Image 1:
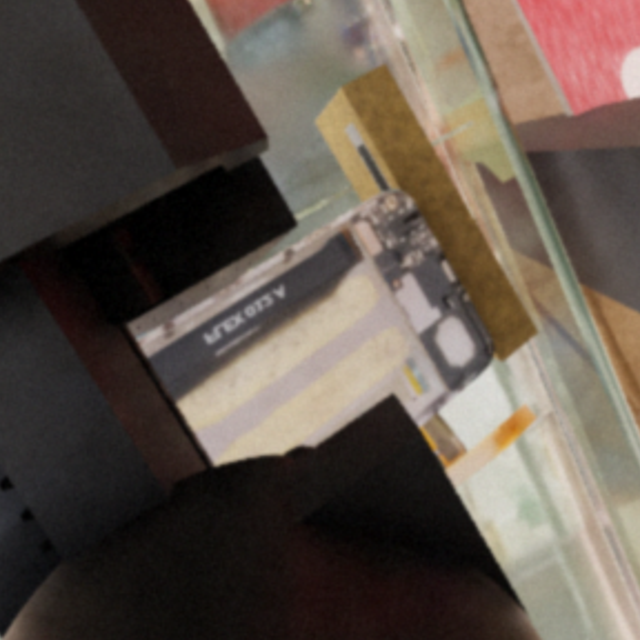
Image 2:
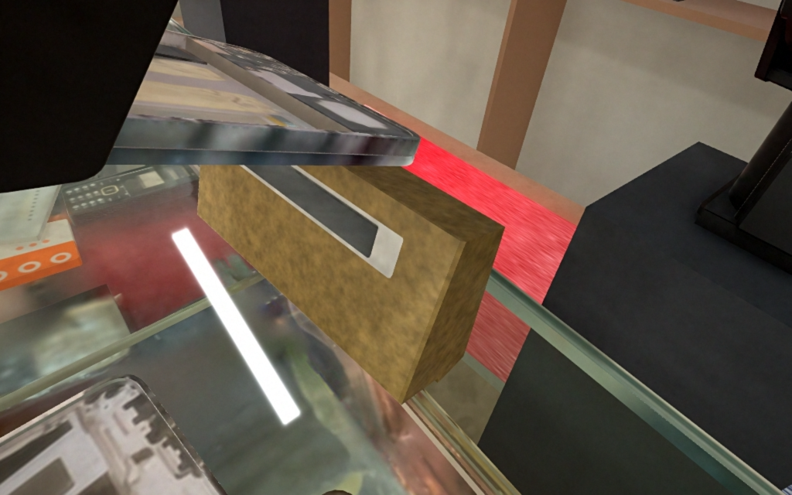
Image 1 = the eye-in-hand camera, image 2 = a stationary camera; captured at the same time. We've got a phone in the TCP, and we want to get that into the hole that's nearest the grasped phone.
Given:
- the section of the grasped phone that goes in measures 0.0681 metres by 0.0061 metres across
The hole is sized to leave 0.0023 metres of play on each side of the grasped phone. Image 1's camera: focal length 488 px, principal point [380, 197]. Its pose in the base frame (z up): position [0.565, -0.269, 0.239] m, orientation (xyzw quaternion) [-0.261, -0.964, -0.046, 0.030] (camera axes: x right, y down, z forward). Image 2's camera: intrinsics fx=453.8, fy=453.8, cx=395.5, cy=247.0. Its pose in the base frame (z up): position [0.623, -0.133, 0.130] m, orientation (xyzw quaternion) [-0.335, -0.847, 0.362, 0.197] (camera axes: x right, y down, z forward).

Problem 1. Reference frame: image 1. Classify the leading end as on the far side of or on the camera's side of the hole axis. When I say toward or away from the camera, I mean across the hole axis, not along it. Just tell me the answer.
camera's side

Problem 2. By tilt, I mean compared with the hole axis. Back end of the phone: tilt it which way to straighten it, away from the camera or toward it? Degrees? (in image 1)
Away from the camera, 5°

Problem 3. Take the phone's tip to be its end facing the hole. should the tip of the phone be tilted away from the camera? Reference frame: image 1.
no
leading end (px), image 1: [449, 269]
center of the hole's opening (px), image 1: [406, 225]
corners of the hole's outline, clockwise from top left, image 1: [356, 147], [363, 143], [457, 303], [445, 300]
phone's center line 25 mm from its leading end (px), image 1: [391, 312]
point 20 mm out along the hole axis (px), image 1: [365, 252]
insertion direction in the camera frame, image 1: [0.81, -0.51, 0.29]
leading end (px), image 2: [331, 101]
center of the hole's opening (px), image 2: [293, 185]
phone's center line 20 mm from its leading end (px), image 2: [265, 91]
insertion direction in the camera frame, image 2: [0.65, -0.22, 0.73]
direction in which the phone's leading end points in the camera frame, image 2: [0.63, -0.14, 0.76]
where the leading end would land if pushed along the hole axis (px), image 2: [346, 102]
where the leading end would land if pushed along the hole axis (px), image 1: [461, 261]

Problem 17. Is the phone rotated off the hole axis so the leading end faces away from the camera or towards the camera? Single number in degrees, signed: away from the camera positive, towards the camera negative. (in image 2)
2

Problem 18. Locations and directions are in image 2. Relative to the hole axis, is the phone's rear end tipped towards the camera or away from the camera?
towards
